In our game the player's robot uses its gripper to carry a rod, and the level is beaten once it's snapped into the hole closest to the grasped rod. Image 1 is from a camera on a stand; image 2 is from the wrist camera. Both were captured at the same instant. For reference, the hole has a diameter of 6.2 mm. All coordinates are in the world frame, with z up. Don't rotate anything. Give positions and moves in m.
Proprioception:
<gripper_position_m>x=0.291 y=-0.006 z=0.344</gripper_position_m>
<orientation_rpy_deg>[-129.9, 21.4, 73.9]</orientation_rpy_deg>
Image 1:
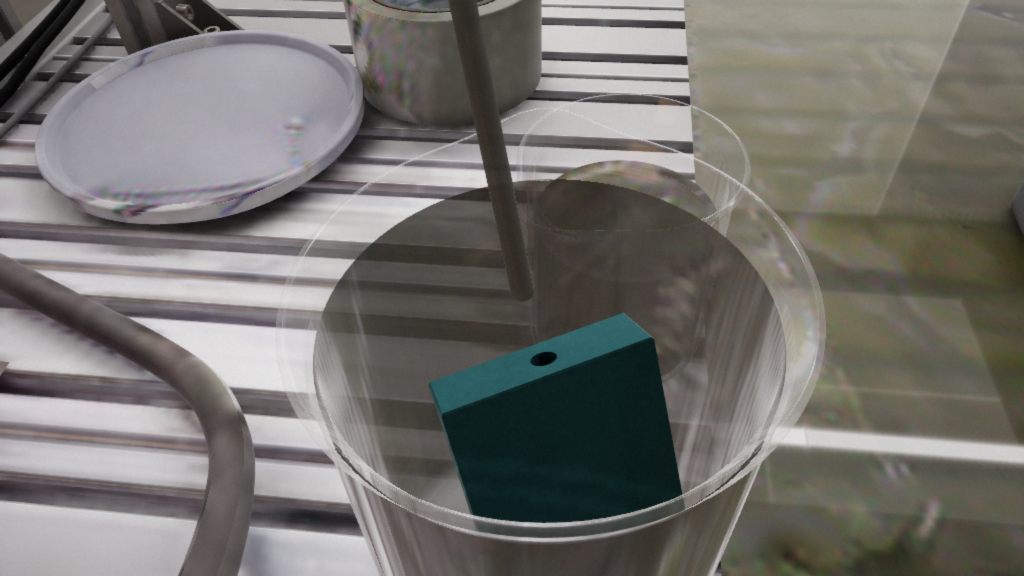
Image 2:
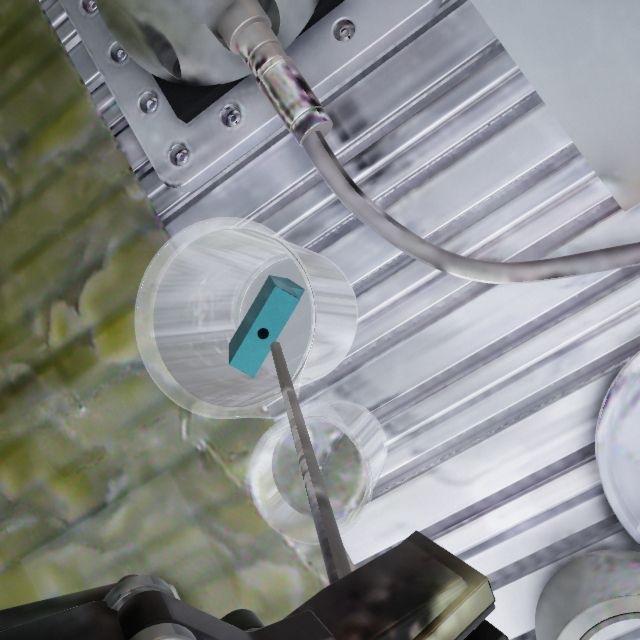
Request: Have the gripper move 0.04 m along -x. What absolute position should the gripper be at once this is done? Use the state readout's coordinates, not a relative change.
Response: x=0.251 y=-0.006 z=0.344
